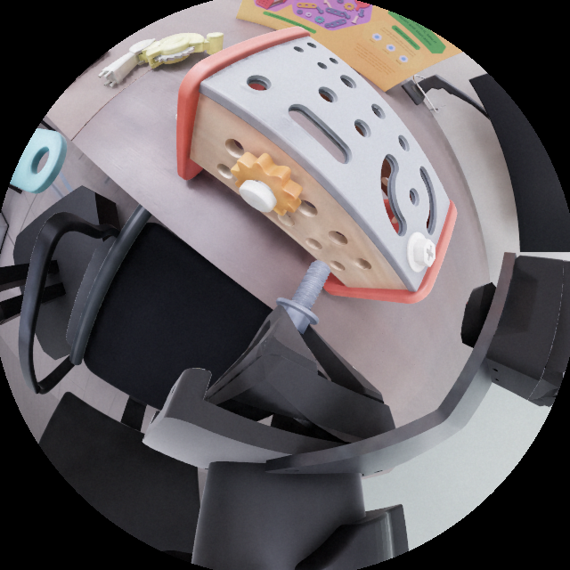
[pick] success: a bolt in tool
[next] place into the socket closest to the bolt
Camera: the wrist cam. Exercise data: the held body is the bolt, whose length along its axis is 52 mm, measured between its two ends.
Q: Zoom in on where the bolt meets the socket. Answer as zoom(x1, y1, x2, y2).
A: zoom(250, 220, 390, 360)
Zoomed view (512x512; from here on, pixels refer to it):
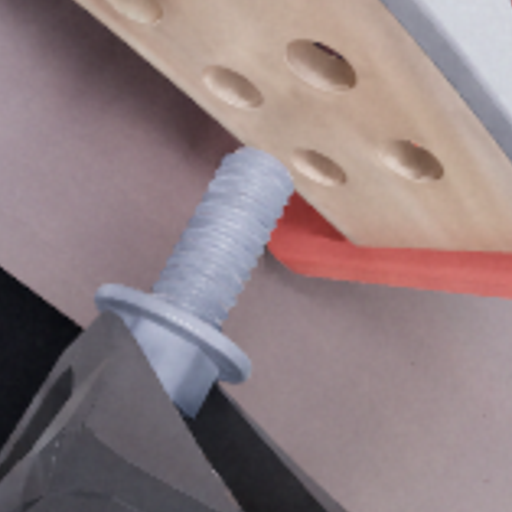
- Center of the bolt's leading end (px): (264, 168)
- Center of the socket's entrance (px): (320, 66)
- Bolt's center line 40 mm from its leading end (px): (174, 337)
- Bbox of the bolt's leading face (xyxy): [233, 146, 296, 189]
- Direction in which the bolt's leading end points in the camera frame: [0.48, -0.82, 0.30]
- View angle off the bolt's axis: 63 deg
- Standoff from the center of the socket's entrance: 27.6 mm
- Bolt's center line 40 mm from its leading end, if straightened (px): (170, 337)
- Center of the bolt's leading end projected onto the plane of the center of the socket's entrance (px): (318, 67)
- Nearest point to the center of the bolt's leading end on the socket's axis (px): (266, 167)
